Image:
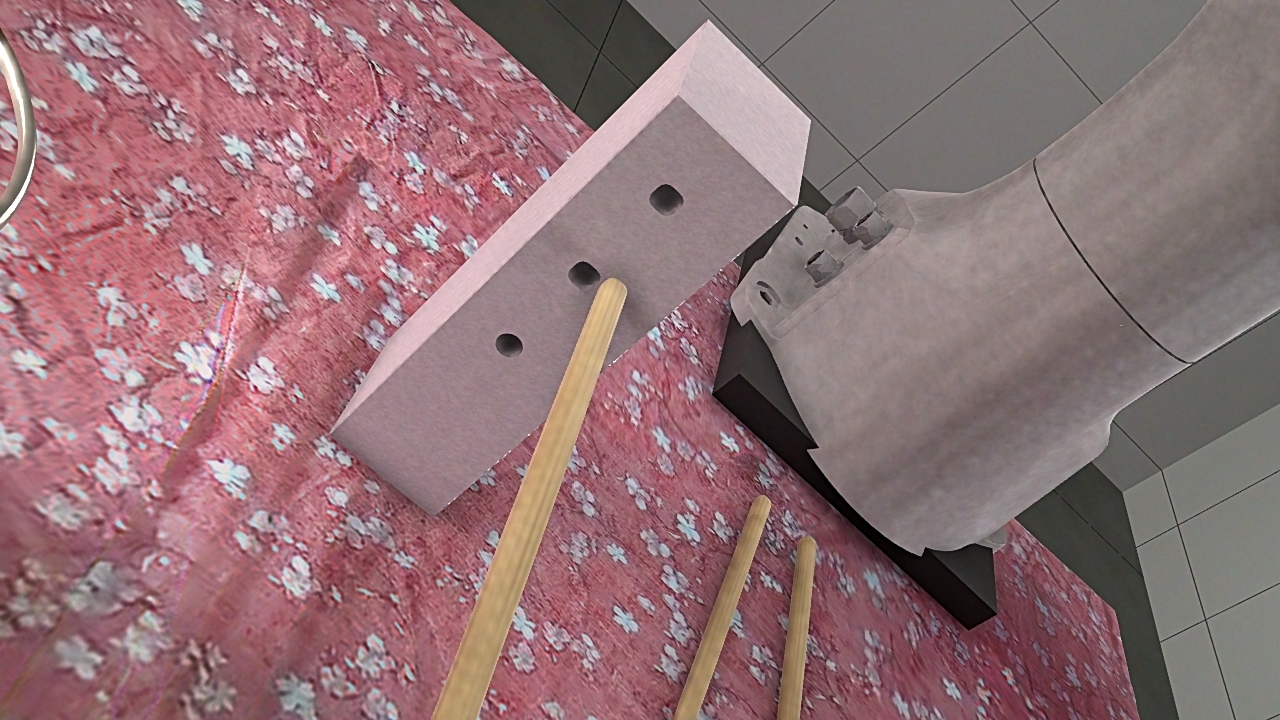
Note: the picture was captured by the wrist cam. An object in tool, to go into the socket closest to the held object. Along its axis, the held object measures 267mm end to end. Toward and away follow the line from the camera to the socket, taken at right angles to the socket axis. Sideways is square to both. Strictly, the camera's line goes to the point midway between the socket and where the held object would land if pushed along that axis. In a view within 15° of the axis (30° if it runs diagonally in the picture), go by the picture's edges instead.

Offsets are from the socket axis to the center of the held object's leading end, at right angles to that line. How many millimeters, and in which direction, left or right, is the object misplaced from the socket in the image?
8.4 mm, right
